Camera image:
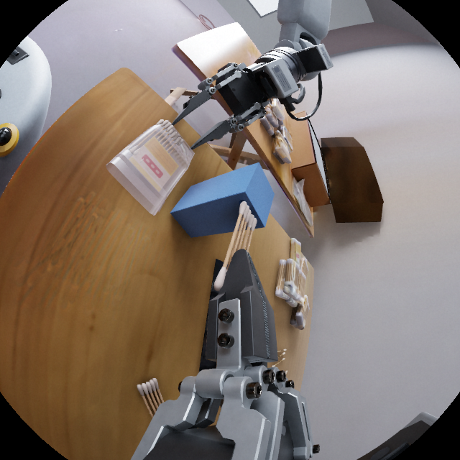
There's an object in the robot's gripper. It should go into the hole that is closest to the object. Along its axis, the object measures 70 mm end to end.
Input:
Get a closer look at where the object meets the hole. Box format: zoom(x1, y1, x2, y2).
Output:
zoom(190, 180, 290, 280)
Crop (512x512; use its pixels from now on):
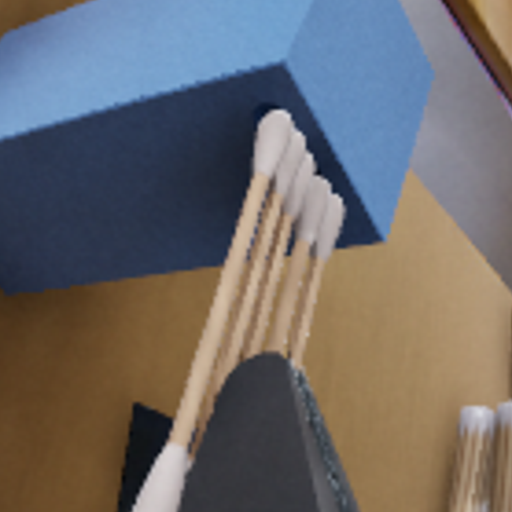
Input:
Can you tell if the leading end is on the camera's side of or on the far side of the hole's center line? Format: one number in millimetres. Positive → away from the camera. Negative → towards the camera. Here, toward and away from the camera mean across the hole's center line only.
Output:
-3.6
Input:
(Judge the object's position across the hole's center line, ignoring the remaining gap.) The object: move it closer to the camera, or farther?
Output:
Farther
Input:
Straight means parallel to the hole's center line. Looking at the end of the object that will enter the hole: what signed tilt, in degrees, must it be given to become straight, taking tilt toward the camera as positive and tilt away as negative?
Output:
4°
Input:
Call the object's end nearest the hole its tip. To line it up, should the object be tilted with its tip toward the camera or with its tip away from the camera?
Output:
Tilt it 4° with its tip toward the camera.
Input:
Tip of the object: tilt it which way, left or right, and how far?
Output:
5° to the right
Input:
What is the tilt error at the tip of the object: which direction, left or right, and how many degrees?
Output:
Left, 5°
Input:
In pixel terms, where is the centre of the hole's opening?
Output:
[293, 160]
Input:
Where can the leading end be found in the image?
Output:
[305, 157]
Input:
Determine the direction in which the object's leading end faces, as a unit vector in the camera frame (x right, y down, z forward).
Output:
[0.24, -0.70, 0.67]
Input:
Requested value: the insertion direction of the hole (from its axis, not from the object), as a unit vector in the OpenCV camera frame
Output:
[0.33, -0.71, 0.62]
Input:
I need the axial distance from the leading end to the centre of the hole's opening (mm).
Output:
2.1
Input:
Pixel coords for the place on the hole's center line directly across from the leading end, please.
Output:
[289, 169]
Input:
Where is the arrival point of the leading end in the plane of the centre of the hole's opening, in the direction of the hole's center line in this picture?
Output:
[309, 148]
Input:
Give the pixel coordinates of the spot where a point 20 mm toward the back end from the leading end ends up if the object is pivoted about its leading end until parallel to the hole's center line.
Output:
[266, 256]
